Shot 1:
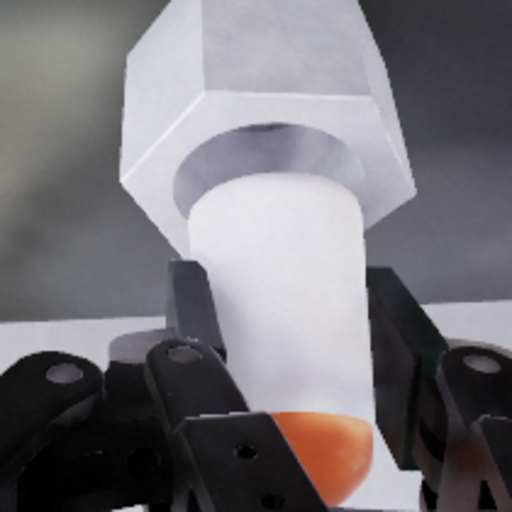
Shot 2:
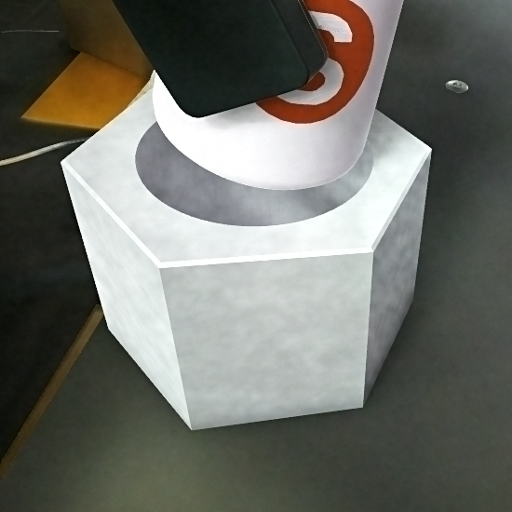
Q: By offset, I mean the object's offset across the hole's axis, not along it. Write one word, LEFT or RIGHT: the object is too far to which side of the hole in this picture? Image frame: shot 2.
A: RIGHT
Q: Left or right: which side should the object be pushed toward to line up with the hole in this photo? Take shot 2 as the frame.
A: left
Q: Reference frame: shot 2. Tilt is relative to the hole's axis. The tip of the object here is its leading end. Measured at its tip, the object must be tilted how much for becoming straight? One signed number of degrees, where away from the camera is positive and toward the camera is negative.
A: -4°
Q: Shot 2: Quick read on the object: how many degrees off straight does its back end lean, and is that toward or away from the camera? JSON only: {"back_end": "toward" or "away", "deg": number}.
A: {"back_end": "toward", "deg": 4}
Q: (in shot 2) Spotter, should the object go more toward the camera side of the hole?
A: Yes
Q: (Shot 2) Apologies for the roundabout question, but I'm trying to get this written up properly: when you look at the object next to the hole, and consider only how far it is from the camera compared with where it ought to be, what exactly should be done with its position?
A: Move it closer to the camera
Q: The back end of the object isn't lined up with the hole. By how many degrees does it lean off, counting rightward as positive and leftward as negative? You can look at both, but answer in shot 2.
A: +13°
